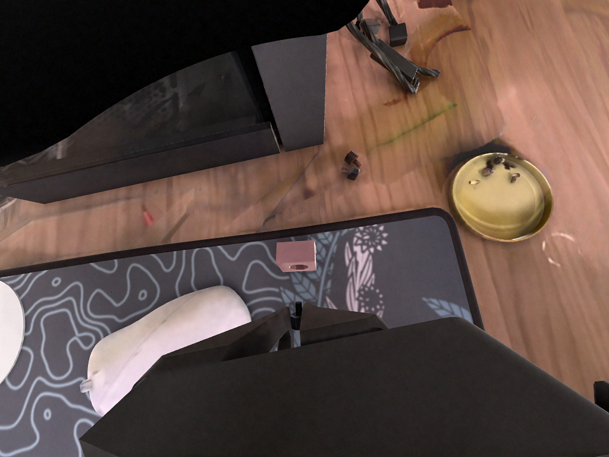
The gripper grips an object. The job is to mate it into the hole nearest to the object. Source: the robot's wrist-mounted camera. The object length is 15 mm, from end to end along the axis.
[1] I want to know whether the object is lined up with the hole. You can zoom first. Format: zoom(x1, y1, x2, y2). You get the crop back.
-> zoom(240, 240, 340, 340)
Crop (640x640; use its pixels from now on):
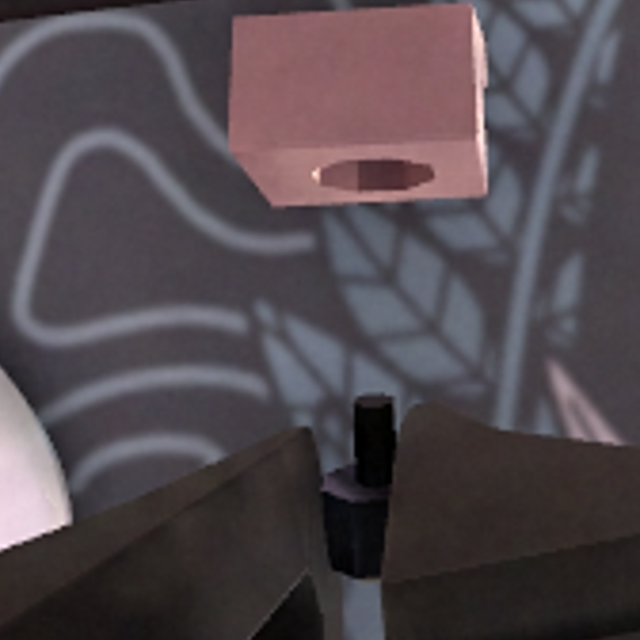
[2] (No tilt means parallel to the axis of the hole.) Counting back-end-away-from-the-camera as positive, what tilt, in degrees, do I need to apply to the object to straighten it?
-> -22.6 degrees
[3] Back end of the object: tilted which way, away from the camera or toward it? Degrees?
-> Away from the camera, 22.6°
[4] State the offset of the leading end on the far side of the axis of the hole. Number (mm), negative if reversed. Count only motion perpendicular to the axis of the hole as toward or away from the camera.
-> 7.8
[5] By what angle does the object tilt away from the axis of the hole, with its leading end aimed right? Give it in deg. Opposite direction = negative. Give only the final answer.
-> -1.4
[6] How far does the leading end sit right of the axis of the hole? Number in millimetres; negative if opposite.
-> -0.4
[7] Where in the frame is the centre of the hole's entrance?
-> (374,176)
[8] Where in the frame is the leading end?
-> (373,400)
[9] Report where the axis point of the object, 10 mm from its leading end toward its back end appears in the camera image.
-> (378,513)
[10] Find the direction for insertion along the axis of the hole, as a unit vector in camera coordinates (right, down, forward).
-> [-0.03, -0.89, 0.45]
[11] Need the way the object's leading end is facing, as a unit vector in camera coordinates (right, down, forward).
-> [-0.04, -1.00, 0.07]
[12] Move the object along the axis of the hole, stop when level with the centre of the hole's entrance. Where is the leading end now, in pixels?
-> (371,198)
